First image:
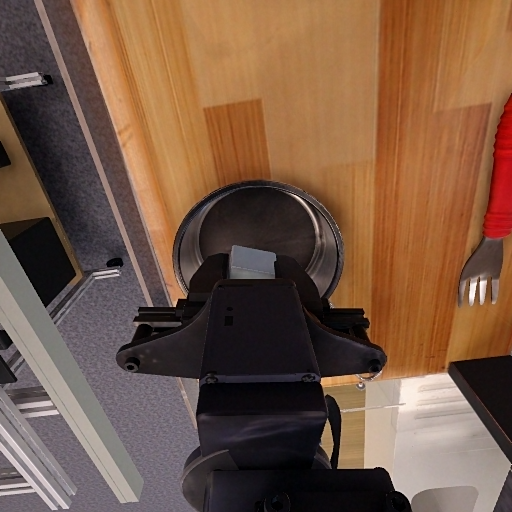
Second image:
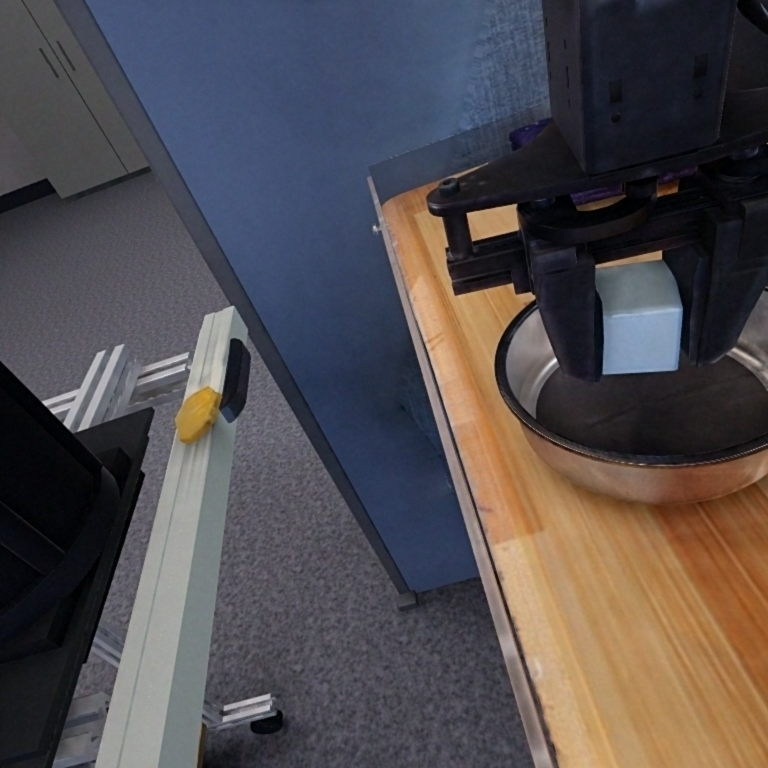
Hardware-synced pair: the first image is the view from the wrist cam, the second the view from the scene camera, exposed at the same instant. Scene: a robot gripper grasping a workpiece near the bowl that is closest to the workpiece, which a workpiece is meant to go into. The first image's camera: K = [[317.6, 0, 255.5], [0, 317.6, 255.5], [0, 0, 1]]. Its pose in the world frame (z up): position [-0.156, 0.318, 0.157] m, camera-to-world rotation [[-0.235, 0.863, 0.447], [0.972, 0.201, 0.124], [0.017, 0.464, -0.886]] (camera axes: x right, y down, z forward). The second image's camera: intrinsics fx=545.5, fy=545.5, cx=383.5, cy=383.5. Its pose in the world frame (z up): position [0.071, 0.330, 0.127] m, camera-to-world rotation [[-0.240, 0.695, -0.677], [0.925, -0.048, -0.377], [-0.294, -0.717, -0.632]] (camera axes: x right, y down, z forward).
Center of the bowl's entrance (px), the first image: (258, 265)
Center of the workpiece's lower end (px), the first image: (249, 267)
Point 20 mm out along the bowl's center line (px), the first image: (259, 285)
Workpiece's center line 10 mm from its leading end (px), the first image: (249, 277)
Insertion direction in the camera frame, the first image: [-0.02, -0.46, 0.89]
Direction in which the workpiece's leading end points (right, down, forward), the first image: [-0.03, -0.48, 0.88]
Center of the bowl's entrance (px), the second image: (645, 345)
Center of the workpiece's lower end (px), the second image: (630, 347)
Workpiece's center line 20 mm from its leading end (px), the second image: (630, 295)
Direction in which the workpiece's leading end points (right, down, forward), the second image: [0.29, 0.71, 0.65]
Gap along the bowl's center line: 1.2 mm
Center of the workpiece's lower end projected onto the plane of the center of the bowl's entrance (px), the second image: (630, 349)
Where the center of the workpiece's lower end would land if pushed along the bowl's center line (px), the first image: (249, 266)
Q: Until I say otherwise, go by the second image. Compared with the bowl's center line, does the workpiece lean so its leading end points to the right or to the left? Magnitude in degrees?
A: Left, 1 deg
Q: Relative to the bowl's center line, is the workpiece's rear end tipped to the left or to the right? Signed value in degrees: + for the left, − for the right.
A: -1
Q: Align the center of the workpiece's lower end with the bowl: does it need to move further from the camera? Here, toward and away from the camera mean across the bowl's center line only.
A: Yes
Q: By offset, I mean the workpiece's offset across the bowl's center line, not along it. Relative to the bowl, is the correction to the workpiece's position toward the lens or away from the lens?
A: Away from the lens
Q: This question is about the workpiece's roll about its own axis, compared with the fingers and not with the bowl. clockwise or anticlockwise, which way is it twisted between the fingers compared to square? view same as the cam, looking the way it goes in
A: clockwise
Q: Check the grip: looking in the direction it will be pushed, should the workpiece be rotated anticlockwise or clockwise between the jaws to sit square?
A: It should be rotated anticlockwise between the jaws.
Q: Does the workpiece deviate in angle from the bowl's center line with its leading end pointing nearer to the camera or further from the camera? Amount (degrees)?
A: Further, 1 deg
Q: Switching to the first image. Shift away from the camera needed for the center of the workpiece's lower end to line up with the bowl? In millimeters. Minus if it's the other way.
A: -0.5
